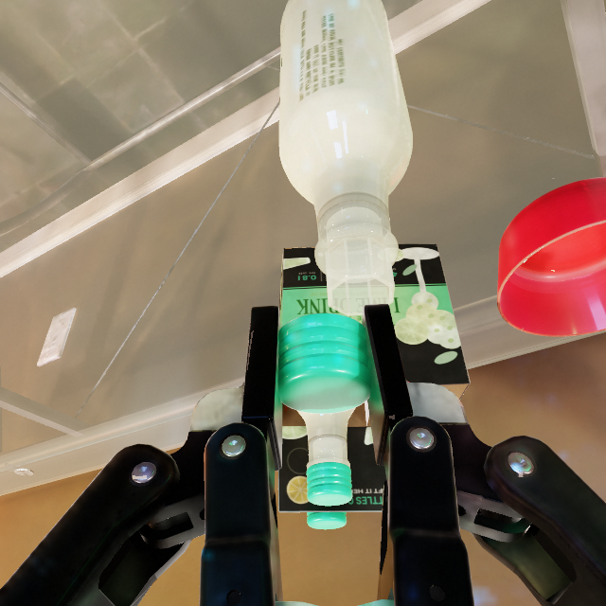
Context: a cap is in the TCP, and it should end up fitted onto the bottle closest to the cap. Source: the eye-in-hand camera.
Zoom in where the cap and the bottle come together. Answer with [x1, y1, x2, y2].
[230, 200, 480, 450]
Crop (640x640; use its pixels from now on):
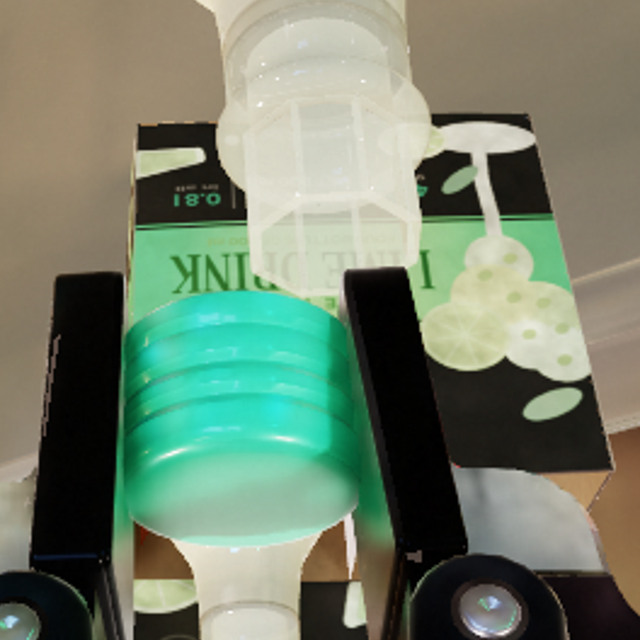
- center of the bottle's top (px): (334, 246)
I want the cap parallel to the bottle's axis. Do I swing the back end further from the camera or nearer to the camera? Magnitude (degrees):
nearer, 1°
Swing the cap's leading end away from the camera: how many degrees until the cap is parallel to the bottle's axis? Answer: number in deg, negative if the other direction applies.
1
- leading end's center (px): (235, 352)
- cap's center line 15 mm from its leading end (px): (240, 479)
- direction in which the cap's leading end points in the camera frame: [-0.01, -0.82, 0.58]
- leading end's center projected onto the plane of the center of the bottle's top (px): (231, 257)
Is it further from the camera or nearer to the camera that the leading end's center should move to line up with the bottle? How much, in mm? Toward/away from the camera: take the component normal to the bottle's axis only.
nearer, 0.7 mm
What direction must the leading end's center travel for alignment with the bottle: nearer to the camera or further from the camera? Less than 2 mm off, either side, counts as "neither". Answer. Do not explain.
neither
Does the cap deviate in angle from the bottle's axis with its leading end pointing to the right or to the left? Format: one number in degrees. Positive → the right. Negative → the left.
0
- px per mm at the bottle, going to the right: 9.0
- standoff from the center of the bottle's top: 12.7 mm
